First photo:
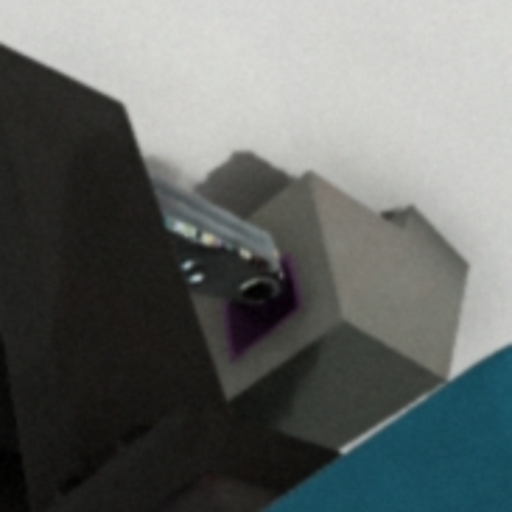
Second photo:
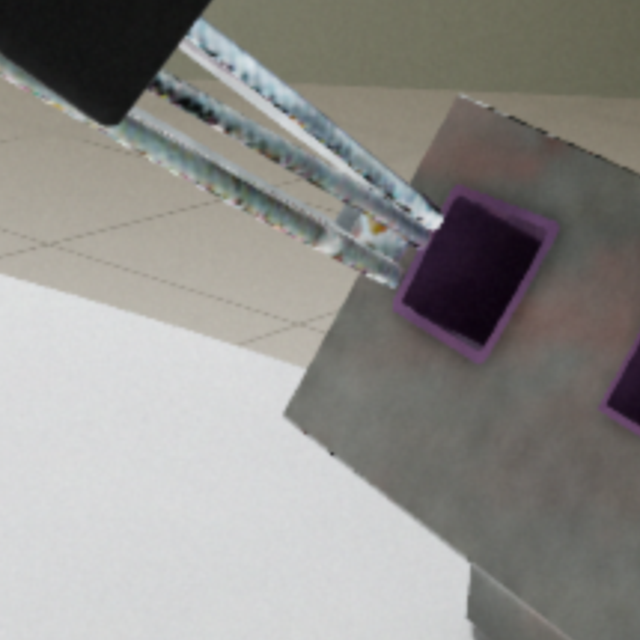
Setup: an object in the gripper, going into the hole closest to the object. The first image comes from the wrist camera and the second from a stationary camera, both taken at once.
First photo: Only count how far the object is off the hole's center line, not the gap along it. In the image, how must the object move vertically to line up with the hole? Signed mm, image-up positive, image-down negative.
-4 mm

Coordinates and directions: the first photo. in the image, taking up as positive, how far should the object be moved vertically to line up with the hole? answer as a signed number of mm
-4 mm

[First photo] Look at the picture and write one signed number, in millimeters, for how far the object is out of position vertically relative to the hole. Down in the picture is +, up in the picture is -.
-4 mm

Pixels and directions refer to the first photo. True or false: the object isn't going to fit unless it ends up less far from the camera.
False

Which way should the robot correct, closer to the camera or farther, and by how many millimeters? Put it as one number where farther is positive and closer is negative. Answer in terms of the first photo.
+2 mm

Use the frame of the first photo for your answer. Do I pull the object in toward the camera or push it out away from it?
Push it out away from the camera, 2 mm.

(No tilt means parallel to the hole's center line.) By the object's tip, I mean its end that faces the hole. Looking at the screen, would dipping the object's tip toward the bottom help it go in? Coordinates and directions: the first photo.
Yes

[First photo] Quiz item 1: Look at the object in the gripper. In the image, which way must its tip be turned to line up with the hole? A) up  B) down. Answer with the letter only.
B

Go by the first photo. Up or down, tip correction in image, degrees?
Down 6°

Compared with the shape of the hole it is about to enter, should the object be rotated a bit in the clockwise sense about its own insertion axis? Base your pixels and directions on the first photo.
No

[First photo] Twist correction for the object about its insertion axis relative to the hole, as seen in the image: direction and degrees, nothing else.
counterclockwise 4°

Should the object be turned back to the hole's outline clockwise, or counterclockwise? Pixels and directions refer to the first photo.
counterclockwise
